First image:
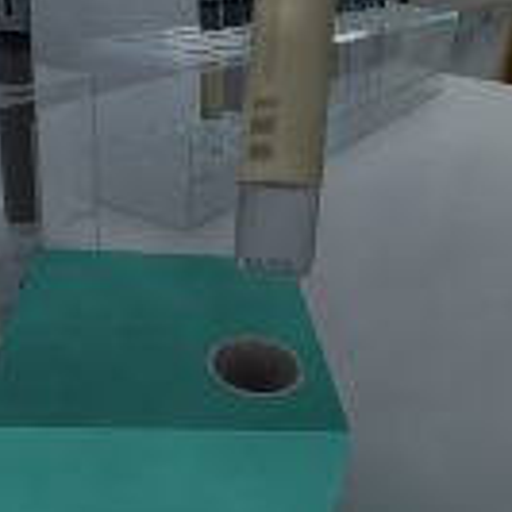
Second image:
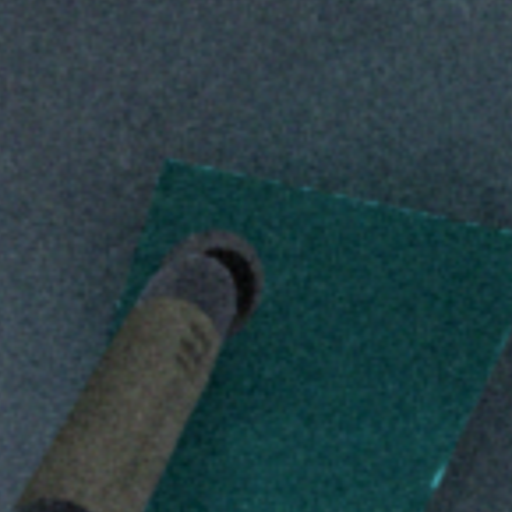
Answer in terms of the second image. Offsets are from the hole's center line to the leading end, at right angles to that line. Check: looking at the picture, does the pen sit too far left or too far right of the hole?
Too far left

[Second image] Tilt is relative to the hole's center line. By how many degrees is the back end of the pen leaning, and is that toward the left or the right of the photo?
8.8°, toward the left.

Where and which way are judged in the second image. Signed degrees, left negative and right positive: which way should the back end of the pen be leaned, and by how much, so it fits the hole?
+8.8°

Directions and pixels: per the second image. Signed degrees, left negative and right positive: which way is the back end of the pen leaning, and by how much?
-8.8°

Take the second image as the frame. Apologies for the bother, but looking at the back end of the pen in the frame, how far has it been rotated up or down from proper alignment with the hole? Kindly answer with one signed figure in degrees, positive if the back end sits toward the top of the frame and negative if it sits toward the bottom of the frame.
-27.5°
